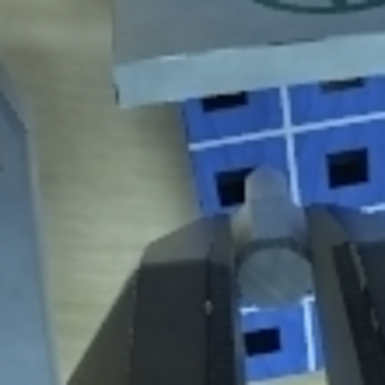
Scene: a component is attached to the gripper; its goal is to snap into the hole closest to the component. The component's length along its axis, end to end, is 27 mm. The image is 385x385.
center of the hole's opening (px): (222, 89)
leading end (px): (265, 176)
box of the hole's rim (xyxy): [197, 66, 247, 111]
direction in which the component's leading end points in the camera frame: [-0.01, -0.51, 0.86]
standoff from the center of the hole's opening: 27.1 mm
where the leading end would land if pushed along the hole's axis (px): (243, 94)
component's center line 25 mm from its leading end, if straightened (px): (293, 284)
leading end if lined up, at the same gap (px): (241, 170)
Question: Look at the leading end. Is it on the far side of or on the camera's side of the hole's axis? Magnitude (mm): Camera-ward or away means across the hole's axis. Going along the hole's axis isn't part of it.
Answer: far side, 2.2 mm
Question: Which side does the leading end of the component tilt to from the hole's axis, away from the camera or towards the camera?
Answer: away
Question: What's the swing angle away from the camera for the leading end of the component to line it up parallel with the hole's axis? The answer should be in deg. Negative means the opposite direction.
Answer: -7
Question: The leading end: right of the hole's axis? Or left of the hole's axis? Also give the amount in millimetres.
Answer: right, 3.4 mm
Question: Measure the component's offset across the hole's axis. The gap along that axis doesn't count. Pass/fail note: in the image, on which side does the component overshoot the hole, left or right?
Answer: Right
